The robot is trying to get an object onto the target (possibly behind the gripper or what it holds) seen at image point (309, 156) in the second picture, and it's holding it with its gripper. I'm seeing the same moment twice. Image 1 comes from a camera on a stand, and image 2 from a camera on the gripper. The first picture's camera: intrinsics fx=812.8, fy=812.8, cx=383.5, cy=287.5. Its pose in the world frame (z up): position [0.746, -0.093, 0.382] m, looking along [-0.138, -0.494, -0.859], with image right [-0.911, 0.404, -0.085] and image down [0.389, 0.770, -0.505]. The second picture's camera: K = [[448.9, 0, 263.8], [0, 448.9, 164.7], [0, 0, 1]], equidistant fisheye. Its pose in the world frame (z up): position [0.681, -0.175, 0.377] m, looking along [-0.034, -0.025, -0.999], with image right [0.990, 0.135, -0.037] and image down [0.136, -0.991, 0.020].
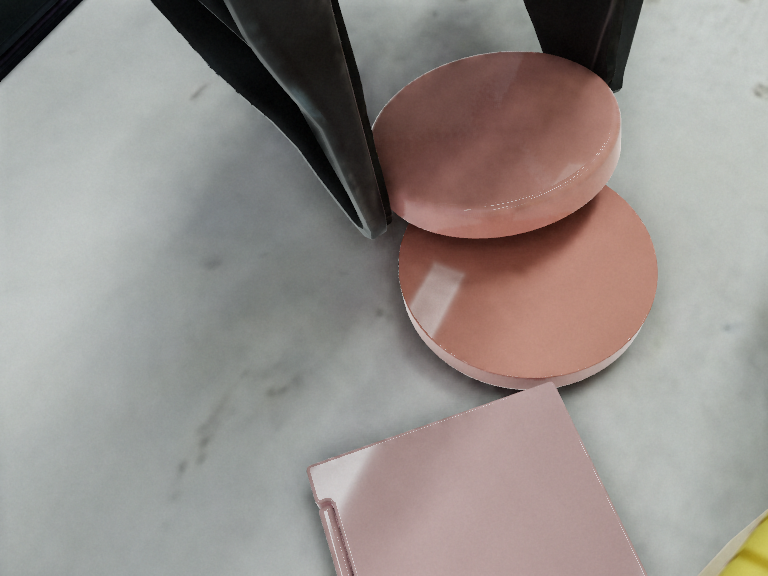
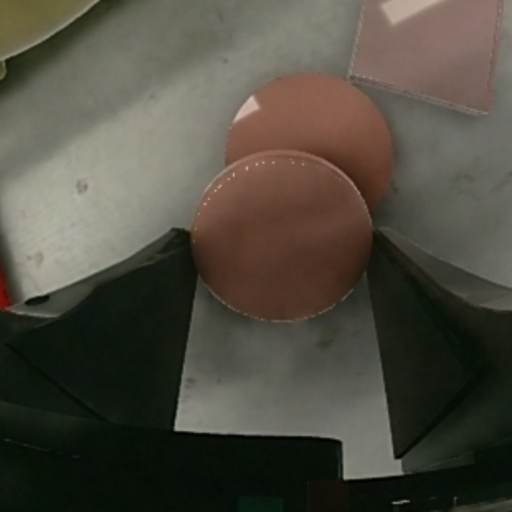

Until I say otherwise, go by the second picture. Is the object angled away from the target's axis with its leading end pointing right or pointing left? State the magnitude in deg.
1 deg left
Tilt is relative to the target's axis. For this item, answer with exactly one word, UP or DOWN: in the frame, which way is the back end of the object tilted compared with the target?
DOWN
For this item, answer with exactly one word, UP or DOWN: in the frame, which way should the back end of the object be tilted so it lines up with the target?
UP
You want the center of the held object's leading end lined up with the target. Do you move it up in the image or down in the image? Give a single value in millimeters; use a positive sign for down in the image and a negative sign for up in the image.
-25.4
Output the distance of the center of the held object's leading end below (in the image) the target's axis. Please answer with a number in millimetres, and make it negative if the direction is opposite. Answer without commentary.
25.4
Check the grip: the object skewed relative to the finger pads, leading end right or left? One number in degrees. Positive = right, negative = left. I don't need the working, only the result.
-1
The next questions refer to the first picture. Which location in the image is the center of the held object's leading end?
(493, 150)
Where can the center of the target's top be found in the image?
(525, 260)
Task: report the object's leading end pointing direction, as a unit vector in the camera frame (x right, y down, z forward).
[0.21, 0.65, 0.73]
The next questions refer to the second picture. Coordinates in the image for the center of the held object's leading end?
(281, 236)
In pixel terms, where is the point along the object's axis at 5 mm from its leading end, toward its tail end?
(281, 242)
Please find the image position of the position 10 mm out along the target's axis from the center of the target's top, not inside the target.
(311, 156)
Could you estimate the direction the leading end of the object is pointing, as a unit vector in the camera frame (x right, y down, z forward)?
[0.02, -0.25, 0.97]
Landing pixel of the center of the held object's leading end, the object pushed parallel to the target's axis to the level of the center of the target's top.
(281, 232)
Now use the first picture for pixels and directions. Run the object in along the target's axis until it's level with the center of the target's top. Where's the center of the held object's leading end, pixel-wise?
(492, 167)
